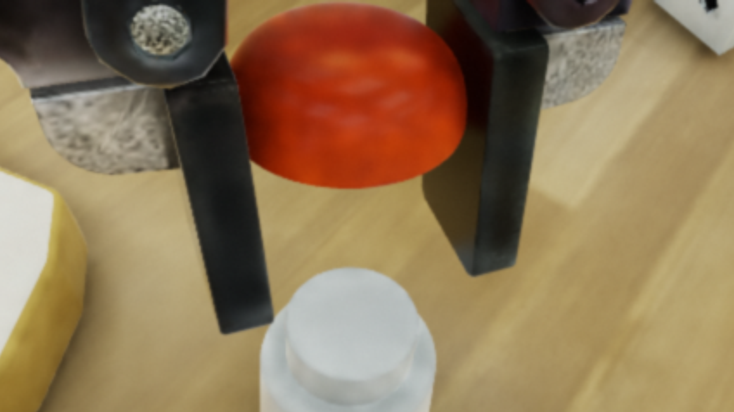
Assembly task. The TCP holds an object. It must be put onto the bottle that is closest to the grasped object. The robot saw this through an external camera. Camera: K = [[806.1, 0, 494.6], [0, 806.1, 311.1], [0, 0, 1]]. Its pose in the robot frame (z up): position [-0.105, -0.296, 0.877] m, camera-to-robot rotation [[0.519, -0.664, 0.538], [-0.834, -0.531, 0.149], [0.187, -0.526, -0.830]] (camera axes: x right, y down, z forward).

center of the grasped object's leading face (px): (349, 119)
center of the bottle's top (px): (353, 319)
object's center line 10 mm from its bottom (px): (346, 47)
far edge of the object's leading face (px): (355, 60)
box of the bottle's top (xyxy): [285, 265, 418, 378]
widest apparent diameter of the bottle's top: 133 px
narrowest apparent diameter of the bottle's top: 112 px
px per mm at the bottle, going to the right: 6.1
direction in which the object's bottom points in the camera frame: [-0.09, 0.69, 0.72]
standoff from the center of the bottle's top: 39 mm
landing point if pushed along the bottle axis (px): (340, 288)
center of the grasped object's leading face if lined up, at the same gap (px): (366, 155)
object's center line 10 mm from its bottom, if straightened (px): (352, 57)
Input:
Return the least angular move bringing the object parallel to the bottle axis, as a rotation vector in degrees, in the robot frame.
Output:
[11, -7, 0]
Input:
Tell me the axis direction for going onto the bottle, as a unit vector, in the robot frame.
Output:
[0.00, 0.00, -1.00]
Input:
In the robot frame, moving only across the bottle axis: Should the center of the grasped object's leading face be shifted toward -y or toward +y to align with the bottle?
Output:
-y
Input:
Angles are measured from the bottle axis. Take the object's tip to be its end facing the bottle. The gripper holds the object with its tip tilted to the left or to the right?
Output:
The tip is tilted to the right.
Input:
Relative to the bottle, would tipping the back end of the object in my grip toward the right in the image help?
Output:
Yes
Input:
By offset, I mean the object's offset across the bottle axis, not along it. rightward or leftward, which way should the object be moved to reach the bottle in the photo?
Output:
rightward
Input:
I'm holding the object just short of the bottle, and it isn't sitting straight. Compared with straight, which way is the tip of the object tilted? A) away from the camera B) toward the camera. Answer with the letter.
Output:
B
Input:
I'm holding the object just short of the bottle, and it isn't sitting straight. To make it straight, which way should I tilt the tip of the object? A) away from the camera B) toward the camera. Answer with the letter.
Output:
A
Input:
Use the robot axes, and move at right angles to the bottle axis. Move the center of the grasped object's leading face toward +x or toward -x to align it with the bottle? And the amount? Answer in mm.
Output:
-x, 4 mm
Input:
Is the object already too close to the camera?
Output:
No
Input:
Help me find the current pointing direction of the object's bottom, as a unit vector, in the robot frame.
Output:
[-0.12, -0.18, -0.98]
